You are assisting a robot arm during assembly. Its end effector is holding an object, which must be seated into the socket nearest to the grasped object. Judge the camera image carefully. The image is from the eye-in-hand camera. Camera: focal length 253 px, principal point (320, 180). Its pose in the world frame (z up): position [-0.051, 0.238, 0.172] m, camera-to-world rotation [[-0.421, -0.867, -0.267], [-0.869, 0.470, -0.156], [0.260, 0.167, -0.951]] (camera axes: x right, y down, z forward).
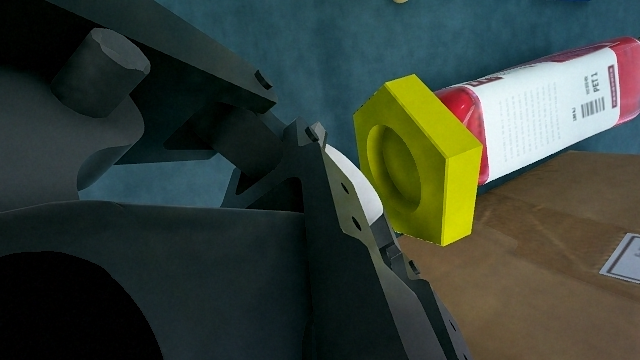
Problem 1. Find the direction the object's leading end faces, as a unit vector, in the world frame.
[0.20, -0.97, -0.10]
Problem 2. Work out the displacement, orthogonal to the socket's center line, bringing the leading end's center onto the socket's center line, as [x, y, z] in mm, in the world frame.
[-2.6, 0.4, 0.7]
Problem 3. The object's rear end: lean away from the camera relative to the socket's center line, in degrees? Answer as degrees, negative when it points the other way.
0
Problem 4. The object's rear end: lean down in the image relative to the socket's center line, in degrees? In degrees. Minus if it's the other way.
21
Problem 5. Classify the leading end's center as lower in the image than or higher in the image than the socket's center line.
Higher
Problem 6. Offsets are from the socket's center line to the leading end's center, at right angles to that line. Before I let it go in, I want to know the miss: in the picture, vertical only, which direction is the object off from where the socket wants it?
Up
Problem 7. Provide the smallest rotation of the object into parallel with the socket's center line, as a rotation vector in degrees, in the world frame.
[-6, 1, -20]
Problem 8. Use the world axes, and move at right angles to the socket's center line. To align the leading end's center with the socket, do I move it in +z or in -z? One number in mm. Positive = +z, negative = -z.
0.7
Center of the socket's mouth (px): (390, 170)
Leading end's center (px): (346, 179)
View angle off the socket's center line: 64°
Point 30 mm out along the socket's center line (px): (329, 193)
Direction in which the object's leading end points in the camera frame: [0.73, -0.65, 0.20]
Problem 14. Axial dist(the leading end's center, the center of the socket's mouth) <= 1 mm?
No
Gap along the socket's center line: 20.6 mm
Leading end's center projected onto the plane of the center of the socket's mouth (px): (388, 164)
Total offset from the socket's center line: 2.7 mm
